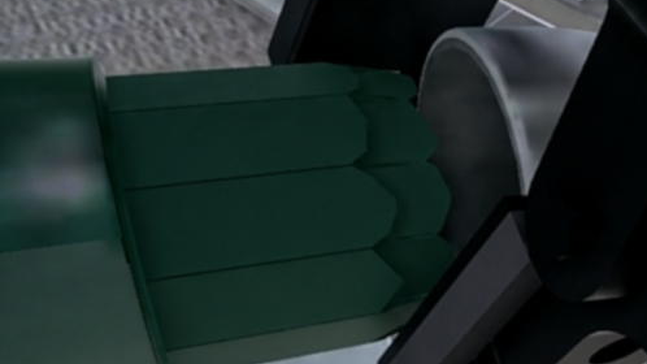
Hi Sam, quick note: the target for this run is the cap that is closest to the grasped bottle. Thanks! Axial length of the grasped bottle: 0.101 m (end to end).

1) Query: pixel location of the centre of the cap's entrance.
(468, 189)
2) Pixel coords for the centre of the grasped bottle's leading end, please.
(423, 196)
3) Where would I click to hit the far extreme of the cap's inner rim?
(426, 195)
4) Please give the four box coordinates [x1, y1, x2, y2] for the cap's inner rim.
[420, 47, 525, 321]
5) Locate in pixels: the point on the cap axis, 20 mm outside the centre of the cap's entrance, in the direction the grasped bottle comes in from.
(304, 211)
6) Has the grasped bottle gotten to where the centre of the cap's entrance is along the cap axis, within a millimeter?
No
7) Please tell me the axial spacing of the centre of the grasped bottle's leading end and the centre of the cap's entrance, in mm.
5.7 mm
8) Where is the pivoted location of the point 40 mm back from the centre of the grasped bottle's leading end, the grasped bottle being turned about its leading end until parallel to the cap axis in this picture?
(42, 246)
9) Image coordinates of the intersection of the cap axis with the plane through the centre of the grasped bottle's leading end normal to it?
(424, 195)
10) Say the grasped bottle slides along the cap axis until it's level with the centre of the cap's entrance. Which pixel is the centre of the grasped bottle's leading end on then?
(467, 190)
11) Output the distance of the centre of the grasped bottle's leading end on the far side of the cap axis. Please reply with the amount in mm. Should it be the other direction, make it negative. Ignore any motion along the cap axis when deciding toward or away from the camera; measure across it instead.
0.2
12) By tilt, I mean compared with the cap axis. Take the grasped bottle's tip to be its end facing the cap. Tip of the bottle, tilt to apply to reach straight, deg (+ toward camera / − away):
-6°
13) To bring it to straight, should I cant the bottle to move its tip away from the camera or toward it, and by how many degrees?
Tip away from the camera, 6°
